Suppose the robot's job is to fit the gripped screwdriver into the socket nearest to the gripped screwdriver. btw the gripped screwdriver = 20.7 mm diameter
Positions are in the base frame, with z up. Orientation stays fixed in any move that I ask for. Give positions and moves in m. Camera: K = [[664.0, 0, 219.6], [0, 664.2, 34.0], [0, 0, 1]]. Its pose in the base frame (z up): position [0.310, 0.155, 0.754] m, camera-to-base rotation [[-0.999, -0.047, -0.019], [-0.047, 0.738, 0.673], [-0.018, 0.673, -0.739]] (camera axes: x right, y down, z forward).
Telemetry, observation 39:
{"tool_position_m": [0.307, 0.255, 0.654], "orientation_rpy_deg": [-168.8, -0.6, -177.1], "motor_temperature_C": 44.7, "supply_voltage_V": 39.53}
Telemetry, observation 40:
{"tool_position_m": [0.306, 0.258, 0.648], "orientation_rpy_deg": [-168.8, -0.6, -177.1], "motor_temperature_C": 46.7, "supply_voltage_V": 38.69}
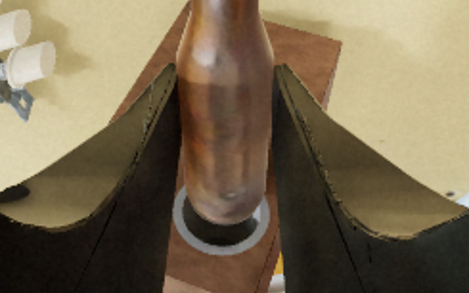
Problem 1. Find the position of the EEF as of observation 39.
[0.307, 0.255, 0.654]
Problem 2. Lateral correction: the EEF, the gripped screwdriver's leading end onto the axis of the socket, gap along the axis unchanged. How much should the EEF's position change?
[0.001, 0.000, -0.002]
